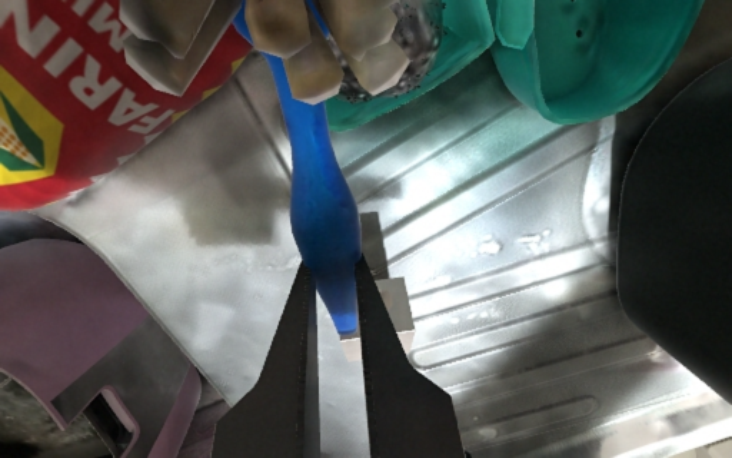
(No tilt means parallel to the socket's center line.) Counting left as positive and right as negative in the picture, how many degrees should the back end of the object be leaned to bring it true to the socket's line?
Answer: 2°
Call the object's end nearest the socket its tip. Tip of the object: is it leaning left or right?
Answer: Left.
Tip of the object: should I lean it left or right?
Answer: Right.
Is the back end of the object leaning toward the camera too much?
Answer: Yes
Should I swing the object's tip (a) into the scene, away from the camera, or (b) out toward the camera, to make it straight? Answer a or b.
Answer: b
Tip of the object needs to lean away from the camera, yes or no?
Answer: No
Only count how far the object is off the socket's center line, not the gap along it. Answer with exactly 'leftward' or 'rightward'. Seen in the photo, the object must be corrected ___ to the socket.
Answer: rightward
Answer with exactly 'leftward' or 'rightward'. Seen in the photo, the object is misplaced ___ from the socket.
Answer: leftward
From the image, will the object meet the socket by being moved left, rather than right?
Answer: No
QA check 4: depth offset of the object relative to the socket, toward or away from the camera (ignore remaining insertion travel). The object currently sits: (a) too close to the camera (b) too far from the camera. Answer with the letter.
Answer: a
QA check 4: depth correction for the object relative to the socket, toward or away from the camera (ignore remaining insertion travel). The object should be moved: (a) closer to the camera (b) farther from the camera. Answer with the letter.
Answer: b
